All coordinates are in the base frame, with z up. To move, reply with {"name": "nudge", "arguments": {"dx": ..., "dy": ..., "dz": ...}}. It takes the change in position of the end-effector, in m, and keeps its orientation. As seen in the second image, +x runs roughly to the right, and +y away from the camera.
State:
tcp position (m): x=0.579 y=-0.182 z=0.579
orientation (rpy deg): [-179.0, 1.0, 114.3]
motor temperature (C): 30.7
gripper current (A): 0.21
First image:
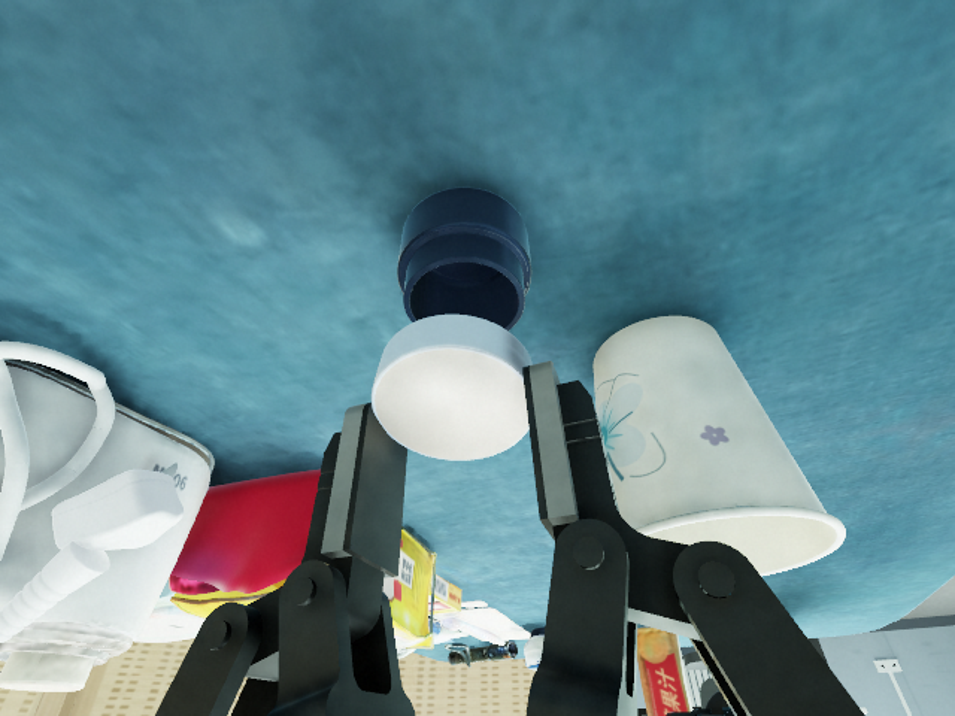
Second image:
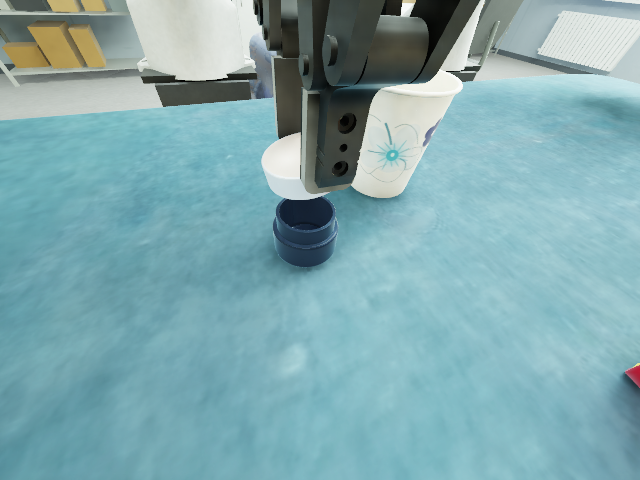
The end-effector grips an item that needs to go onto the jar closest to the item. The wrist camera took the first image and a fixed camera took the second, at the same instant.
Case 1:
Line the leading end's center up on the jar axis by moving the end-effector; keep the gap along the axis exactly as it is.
{"name": "nudge", "arguments": {"dx": 0.000, "dy": 0.002, "dz": 0.000}}
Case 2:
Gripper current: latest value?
0.21 A
